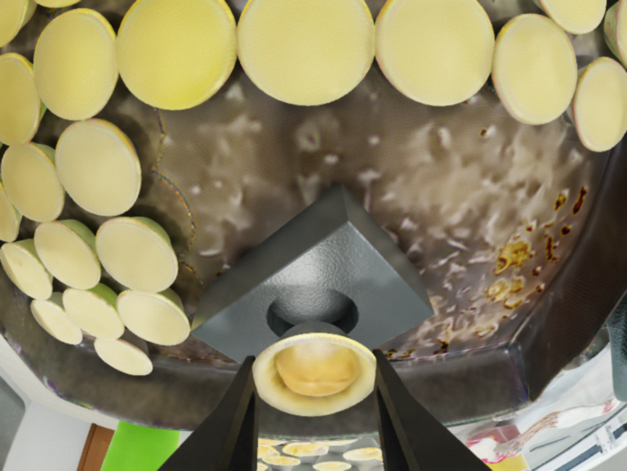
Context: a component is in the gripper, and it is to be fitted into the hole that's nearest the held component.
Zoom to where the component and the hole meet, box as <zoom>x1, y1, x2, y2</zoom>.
<zoom>200, 230, 400, 430</zoom>
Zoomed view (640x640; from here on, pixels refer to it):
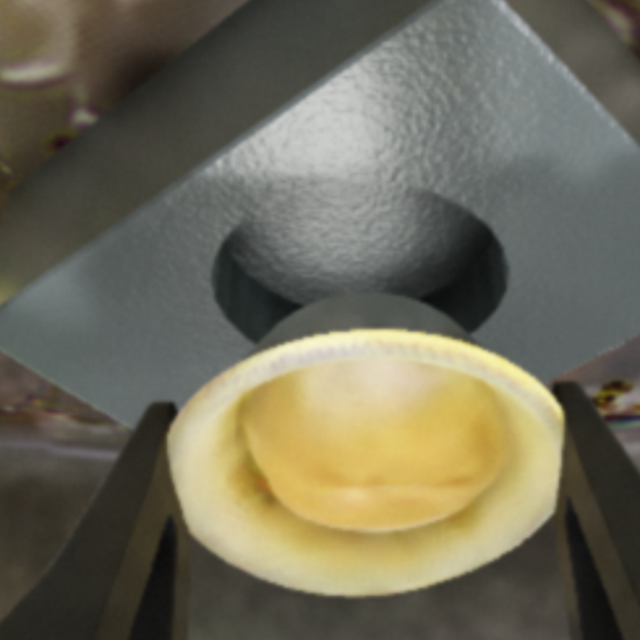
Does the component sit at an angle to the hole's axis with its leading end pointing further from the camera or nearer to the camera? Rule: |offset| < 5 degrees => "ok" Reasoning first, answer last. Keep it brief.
If it were straight, the component would be seen about 54° from end-on
It's seen about 45° from end-on
Its tail end leans 54 - 45 = 9° nearer to the camera, so its leading end points further from the camera
Final answer: further
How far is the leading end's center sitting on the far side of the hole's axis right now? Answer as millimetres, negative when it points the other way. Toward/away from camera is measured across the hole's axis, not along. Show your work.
Leading end at (365, 372), hole at (360, 286)
Gap along the axis ≈ 17.0 mm
Pushed straight in, it lands at (363, 285)
Its miss has a component of 1.2 px nearer to the camera
Scale that way ≈ 4.11 px/mm
Offset = 1.2 / 4.11 = 0.3 mm
Final answer: -0.3
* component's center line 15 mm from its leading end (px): (367, 448)
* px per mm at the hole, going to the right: 6.4
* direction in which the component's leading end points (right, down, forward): [-0.02, -0.43, 0.90]
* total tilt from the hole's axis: 9 degrees
